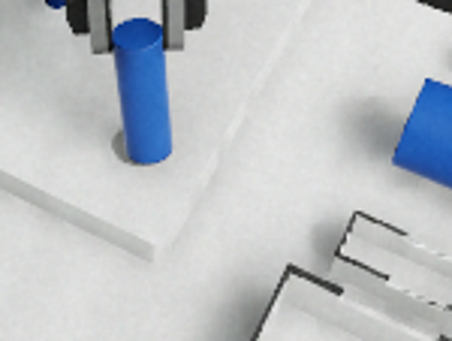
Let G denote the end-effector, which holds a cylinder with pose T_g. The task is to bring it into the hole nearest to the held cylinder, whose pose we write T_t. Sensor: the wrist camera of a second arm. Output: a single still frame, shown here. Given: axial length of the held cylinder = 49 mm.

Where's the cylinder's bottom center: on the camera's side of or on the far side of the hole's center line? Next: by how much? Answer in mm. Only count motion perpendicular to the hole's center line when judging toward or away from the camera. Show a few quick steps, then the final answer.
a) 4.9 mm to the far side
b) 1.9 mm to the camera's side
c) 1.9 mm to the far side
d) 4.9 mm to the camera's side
Bottom at [149, 148], hole at [137, 144]
Gap along the axis ≈ 4.9 mm
Pushed straight in, it lands at [149, 156]
Its miss has a component of 12.1 px towards the camera
Scale that way ≈ 2.48 px/mm
Offset = 12.1 / 2.48 = 4.9 mm
Final answer: d
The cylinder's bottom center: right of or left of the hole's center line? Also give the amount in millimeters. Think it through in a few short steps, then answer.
Bottom at [149, 148], hole at [137, 144]
Gap along the axis ≈ 4.9 mm
Pushed straight in, it lands at [149, 156]
Its miss has a component of 11.9 px right
Scale that way ≈ 2.95 px/mm
Offset = 11.9 / 2.95 = 4.0 mm
Final answer: 4.0 mm right
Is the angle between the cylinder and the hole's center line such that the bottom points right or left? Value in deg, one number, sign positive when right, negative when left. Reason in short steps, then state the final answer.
Bottom at [149, 148]
30 mm back along its center line: [141, 80]
If it were straight, that would be at [150, 94]
The difference has a component of 8.4 px left
At about 3.21 px/mm, that's 8.4 / 3.21 = 2.6 mm
Its rear end leans asin(2.6 / 30) = 5° that way, so its bottom points right
Final answer: 5
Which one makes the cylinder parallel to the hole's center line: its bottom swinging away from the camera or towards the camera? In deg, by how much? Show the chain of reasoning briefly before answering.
Bottom at [149, 148]
30 mm back along its center line: [141, 80]
If it were straight, that would be at [150, 94]
The difference has a component of 15.3 px away from the camera
At about 2.57 px/mm, that's 15.3 / 2.57 = 6.0 mm
Its rear end leans asin(6.0 / 30) = 12° that way, so its bottom points towards the camera
Final answer: 12° away
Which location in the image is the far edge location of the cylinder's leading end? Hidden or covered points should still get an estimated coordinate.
[149, 131]
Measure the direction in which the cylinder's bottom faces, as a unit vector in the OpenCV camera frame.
[0.09, 0.77, 0.63]
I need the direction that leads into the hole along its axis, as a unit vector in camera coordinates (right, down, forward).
[0.00, 0.63, 0.78]
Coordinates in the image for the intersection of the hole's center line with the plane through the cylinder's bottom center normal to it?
[137, 136]
